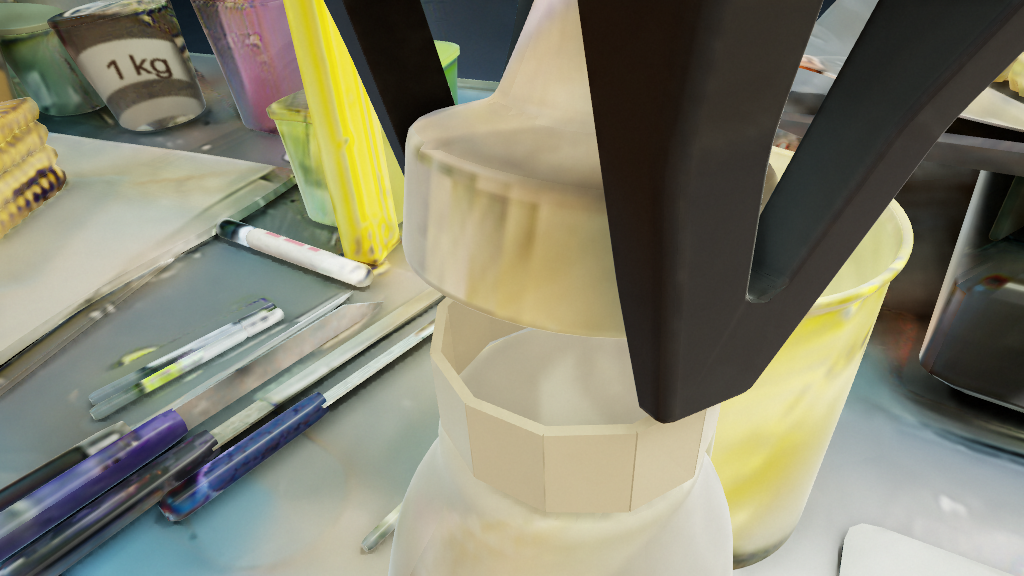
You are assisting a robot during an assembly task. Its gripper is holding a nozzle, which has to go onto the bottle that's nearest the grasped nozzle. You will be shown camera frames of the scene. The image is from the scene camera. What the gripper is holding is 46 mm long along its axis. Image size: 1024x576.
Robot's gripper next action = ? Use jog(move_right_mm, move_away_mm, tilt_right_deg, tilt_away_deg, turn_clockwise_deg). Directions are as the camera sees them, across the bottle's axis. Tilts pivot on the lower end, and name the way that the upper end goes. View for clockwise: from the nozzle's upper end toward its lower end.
jog(0.9, -4.7, -5, -10, 0)
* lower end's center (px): [570, 262]
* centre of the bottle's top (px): [576, 324]
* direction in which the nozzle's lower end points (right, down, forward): [-0.05, 0.90, 0.44]
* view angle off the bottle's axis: 51°
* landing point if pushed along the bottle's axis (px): [570, 302]
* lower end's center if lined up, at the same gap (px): [577, 283]
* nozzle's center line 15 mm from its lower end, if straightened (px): [571, 156]
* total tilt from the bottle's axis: 11°
